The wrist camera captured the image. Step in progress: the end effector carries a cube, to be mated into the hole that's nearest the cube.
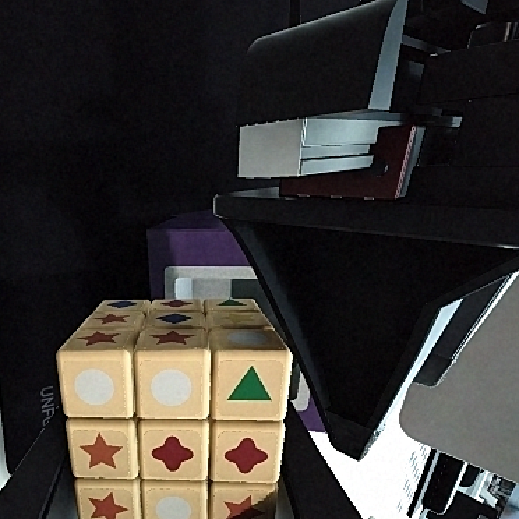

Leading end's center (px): (177, 368)
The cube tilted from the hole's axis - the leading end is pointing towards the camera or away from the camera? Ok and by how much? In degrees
Away, 8 degrees
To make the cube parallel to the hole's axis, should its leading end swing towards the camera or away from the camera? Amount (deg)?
Towards, 8 degrees
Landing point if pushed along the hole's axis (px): (197, 333)
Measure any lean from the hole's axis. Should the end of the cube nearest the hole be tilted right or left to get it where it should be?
right
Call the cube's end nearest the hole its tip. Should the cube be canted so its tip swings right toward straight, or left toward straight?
Right
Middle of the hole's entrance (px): (237, 340)
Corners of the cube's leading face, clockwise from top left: (102, 299), (254, 297), (244, 430), (112, 427)
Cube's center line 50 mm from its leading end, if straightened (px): (134, 444)
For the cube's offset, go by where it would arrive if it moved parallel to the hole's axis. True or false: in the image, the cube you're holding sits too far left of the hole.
True
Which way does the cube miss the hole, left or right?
left
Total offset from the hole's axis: 0.0194 m
